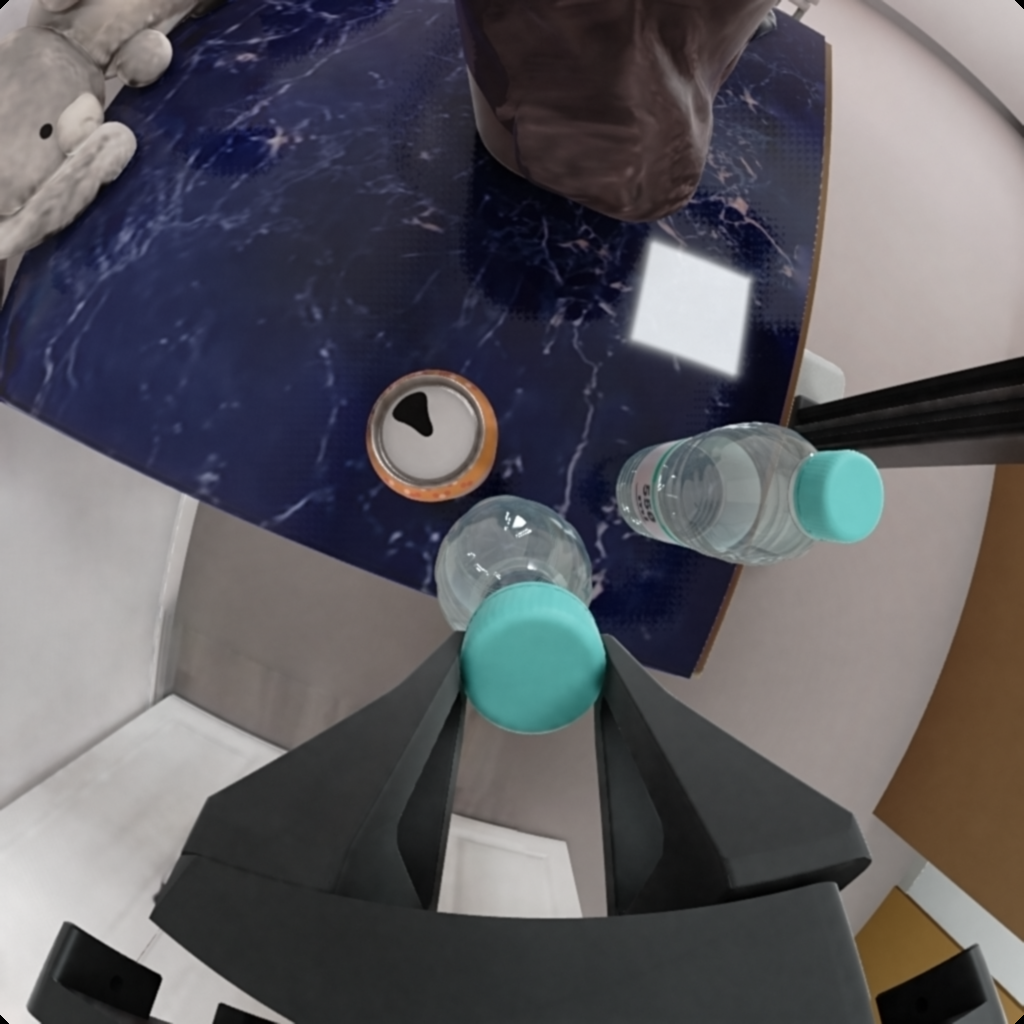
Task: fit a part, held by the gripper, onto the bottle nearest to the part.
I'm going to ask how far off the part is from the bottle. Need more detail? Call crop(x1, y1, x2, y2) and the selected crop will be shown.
crop(400, 470, 660, 730)
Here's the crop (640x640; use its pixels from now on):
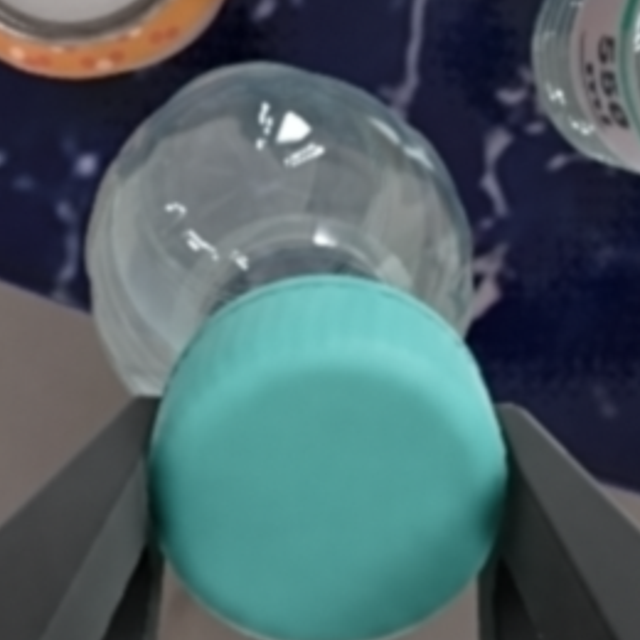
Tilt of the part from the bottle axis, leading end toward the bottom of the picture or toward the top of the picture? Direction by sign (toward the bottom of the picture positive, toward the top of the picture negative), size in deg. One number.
-4
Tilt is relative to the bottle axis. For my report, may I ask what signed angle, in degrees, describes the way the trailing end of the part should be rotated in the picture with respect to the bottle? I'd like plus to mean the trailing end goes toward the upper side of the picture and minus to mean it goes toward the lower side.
+4°
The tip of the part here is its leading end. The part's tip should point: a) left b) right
a
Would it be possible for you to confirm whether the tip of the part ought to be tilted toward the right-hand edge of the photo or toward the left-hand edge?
It ought to be tilted toward the left-hand edge.
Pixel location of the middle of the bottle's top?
(298, 341)
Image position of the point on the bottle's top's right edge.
(427, 339)
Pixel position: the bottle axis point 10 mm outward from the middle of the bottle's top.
(304, 362)
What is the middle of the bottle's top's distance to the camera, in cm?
15.2 cm
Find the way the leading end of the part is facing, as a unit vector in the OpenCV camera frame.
[0.02, -0.12, 0.99]
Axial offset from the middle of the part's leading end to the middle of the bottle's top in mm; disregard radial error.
Can't tell exactly when looking along the axis: roughly 30 to 47 mm. A side view would settle it.
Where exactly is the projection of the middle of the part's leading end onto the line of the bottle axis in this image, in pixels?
(322, 431)
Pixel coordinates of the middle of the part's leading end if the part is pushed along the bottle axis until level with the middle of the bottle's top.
(300, 342)
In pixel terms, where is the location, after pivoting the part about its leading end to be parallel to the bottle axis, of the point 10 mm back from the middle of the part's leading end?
(333, 467)
